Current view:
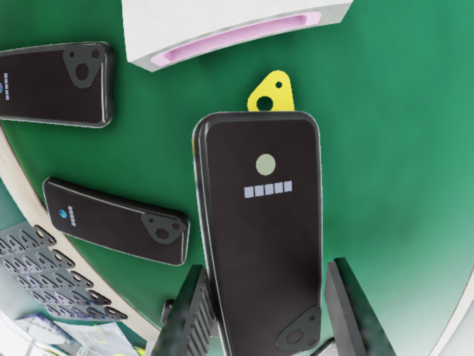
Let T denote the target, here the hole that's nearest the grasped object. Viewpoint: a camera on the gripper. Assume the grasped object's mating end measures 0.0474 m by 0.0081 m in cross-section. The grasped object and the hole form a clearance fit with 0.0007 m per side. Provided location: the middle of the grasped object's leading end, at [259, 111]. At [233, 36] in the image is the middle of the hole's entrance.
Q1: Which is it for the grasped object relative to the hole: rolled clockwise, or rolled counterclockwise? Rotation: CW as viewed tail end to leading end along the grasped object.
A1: Clockwise

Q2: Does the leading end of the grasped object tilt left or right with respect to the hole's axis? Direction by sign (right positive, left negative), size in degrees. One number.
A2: 10.2

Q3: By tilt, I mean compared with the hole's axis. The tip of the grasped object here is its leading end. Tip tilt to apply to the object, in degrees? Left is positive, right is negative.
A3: +10.2°

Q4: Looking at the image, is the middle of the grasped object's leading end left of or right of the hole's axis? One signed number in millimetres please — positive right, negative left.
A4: 2.1

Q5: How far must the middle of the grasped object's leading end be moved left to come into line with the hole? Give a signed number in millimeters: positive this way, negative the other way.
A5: 2.1

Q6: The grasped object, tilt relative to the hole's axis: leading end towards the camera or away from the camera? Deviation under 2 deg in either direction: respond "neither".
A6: neither

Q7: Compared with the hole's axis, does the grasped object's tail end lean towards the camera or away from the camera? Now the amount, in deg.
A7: 1.0 deg towards

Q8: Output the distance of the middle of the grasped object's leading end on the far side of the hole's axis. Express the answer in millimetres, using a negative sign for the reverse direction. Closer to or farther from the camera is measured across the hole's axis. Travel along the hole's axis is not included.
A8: 10.1

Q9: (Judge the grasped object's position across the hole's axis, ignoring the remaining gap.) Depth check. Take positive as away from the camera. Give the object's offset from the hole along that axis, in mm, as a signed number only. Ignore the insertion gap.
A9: +10.1

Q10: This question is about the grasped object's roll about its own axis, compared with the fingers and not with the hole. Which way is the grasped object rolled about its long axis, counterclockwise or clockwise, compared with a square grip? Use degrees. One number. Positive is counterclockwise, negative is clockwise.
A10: -24.6
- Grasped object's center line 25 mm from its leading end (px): [263, 182]
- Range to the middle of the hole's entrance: 8.6 cm
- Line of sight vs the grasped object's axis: 83.8 deg
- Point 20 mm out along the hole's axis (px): [247, 93]
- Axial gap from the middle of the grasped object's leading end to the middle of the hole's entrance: 25.6 mm
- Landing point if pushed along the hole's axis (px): [242, 44]
